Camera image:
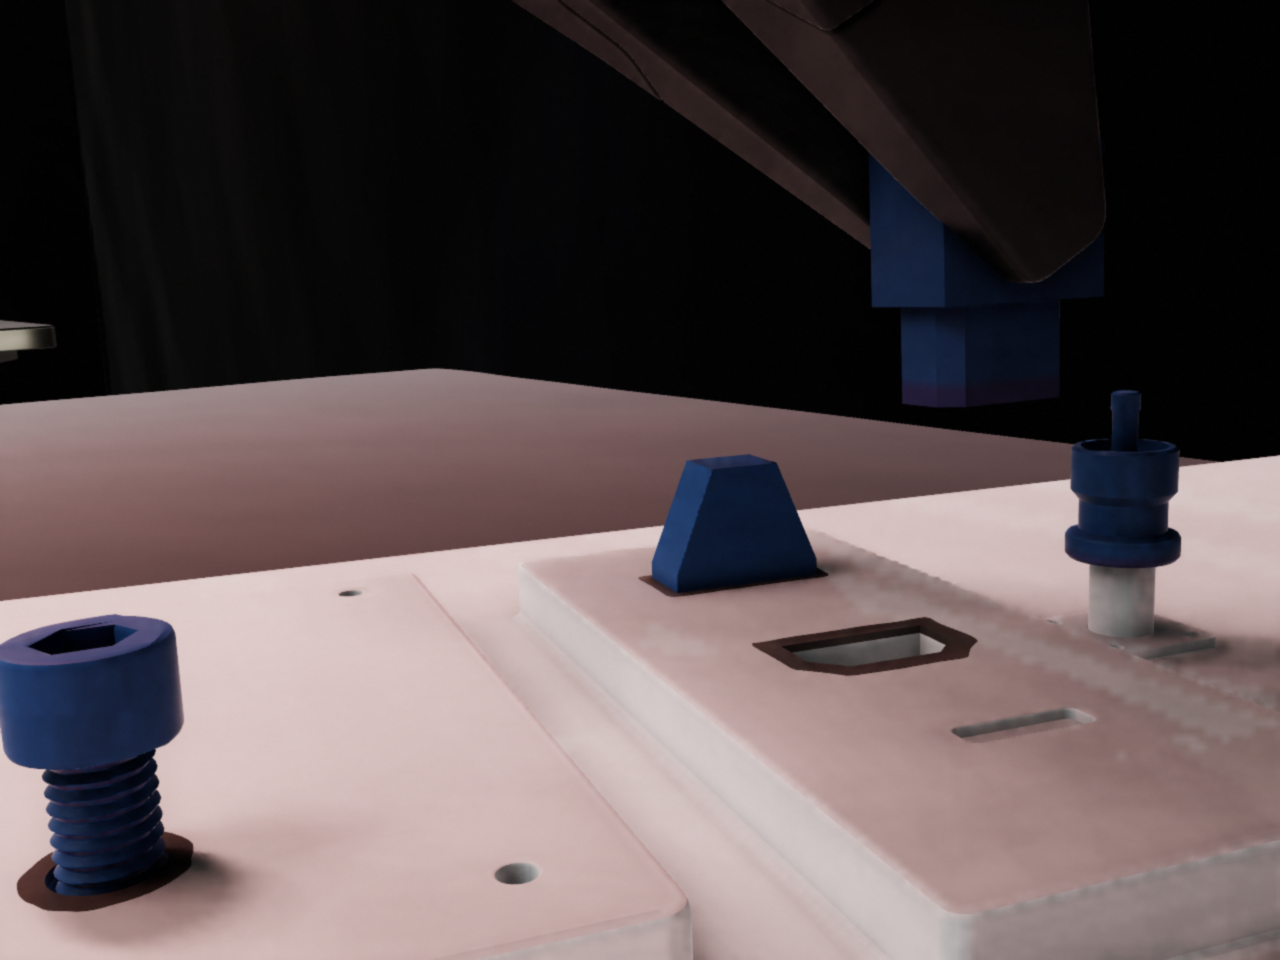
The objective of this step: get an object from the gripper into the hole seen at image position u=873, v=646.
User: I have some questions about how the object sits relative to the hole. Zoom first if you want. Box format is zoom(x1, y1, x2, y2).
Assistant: zoom(500, 80, 1160, 740)
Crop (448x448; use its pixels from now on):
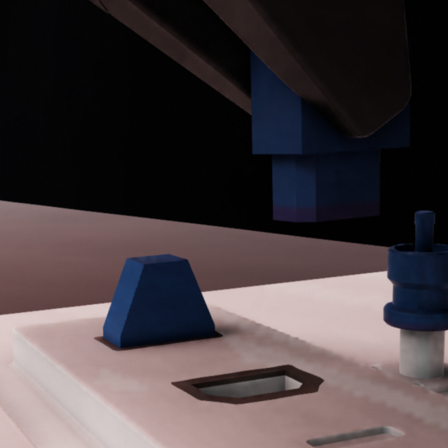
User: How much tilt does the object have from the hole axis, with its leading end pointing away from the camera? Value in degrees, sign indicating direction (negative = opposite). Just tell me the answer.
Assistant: -1
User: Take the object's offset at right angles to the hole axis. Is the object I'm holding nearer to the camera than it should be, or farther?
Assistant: It's nearer than it should be.
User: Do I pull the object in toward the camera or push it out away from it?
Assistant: Push it out away from the camera, 2.2 mm.
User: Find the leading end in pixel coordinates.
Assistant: (331, 217)
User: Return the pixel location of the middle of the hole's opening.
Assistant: (253, 384)
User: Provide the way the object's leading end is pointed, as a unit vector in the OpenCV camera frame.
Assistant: [0.05, 0.99, 0.15]
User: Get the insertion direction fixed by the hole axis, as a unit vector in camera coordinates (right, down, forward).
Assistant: [0.04, 0.98, 0.17]
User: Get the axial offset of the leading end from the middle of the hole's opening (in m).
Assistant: 0.0284 m
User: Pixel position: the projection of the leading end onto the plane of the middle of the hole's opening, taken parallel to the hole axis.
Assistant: (329, 391)
